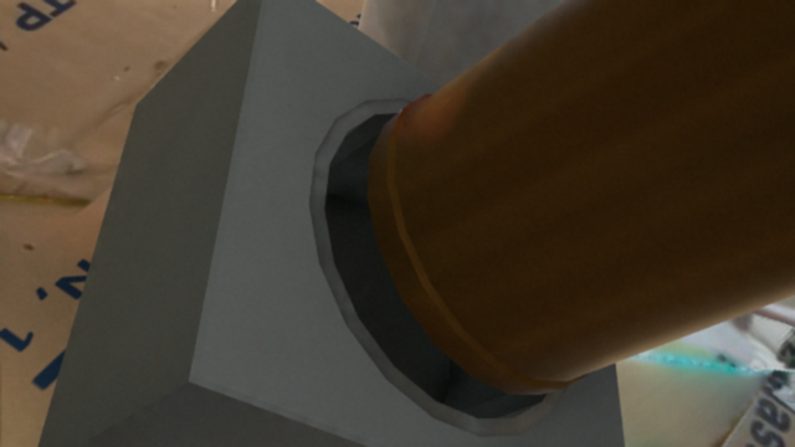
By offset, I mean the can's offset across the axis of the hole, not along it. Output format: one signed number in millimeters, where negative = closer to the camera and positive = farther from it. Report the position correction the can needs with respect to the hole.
-8.0
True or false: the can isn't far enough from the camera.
False
